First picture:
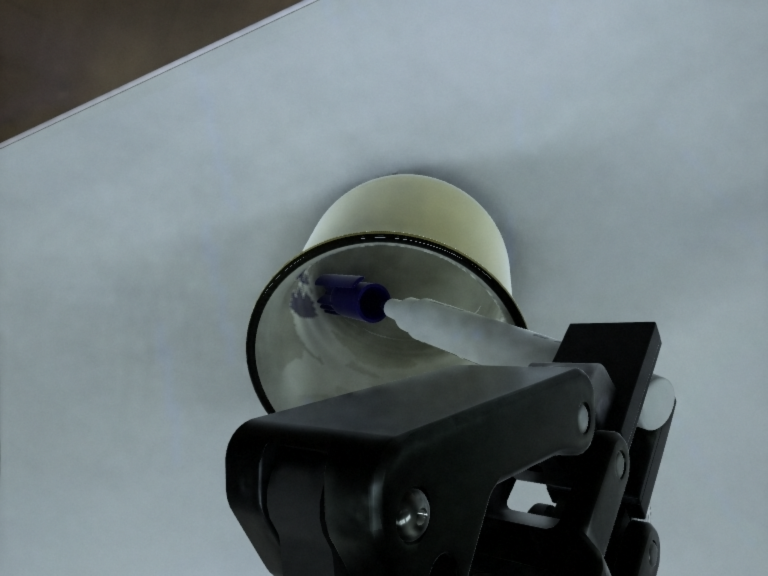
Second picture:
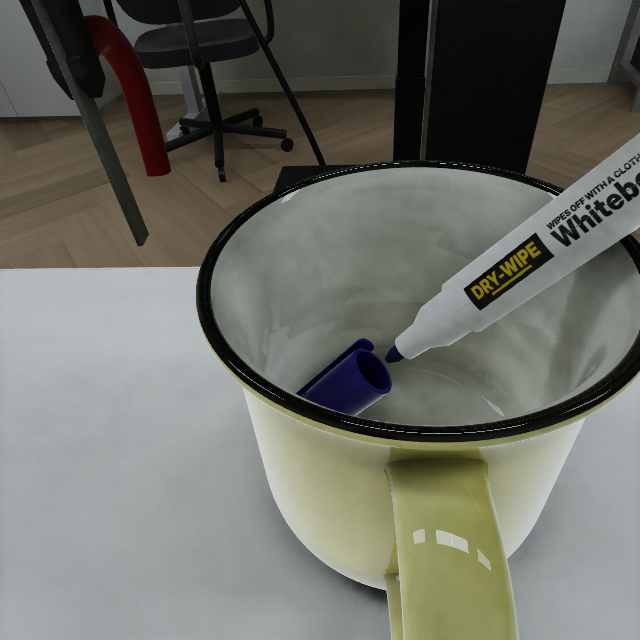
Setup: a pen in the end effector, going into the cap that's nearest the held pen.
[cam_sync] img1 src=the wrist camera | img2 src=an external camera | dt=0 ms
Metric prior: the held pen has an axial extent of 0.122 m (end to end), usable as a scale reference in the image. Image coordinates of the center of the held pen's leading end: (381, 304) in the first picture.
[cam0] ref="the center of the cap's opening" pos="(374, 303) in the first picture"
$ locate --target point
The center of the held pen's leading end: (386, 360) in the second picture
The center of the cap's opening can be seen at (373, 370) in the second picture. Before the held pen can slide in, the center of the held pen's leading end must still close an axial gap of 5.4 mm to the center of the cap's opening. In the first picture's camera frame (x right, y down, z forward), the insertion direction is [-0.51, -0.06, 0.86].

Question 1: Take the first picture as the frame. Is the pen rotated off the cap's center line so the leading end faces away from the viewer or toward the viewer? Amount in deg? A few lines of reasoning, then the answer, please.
If it were straight, the pen would be seen about 31° from end-on
It's seen about 33° from end-on
Its back end leans 33 - 31 = 2° away from the viewer, so its leading end points toward the viewer
=> 2° toward

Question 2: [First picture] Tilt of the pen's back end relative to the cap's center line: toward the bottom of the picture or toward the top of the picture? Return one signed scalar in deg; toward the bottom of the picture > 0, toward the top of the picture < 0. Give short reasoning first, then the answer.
Leading end at (381, 304)
50 mm back along its center line: (461, 333)
If it were straight, that would be at (460, 317)
The difference has a component of 15.8 px toward the bottom of the picture
At about 3.1 px/mm, that's 15.8 / 3.1 = 5.1 mm
Its back end leans asin(5.1 / 50) = 6° that way, so its leading end points toward the top of the picture
=> 6

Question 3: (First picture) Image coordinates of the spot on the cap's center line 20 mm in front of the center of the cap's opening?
(401, 307)

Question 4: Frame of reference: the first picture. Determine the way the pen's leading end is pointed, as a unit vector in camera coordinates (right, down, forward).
[-0.52, -0.17, 0.84]

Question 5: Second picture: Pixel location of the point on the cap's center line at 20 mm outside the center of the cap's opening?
(423, 331)

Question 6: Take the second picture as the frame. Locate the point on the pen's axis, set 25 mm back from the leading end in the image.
(452, 314)

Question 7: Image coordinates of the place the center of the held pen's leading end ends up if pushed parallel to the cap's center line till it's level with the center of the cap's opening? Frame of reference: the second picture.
(373, 370)

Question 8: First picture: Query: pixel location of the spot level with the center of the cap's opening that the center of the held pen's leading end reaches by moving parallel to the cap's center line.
(374, 303)

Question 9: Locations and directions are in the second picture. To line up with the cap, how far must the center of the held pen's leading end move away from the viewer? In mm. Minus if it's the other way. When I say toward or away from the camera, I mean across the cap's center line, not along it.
-0.1
